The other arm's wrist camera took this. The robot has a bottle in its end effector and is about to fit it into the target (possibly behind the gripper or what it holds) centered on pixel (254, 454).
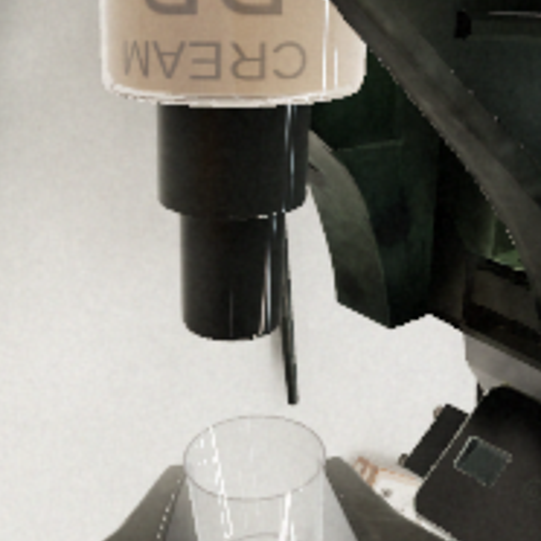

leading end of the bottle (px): x=231, y=323
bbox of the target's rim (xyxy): [186, 416, 322, 497]
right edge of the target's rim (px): x=322, y=448
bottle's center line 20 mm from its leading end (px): x=231, y=202
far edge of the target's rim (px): x=250, y=416
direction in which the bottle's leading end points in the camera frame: [-0.03, 0.87, 0.49]
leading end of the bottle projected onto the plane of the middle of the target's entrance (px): x=239, y=410
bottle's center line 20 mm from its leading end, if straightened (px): x=222, y=204

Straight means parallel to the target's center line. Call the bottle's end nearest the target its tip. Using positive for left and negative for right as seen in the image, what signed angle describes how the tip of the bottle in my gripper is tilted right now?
4°

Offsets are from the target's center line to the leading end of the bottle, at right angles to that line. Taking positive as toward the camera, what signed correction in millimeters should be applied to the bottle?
+13.0 mm

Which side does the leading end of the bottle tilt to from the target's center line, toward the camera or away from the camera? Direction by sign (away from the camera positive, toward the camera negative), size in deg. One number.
-2
